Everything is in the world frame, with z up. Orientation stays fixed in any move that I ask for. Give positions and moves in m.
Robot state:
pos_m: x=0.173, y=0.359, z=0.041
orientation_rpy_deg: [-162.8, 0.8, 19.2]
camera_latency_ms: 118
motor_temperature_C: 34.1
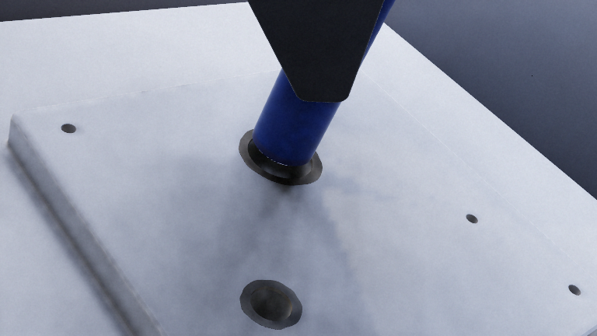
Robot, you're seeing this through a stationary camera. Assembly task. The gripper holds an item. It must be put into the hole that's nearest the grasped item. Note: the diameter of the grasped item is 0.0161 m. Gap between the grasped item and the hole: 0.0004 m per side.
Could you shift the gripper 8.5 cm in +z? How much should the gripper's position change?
x=0.000, y=0.000, z=0.085
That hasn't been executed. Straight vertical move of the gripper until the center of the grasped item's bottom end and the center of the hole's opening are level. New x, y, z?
x=0.173, y=0.359, z=0.038
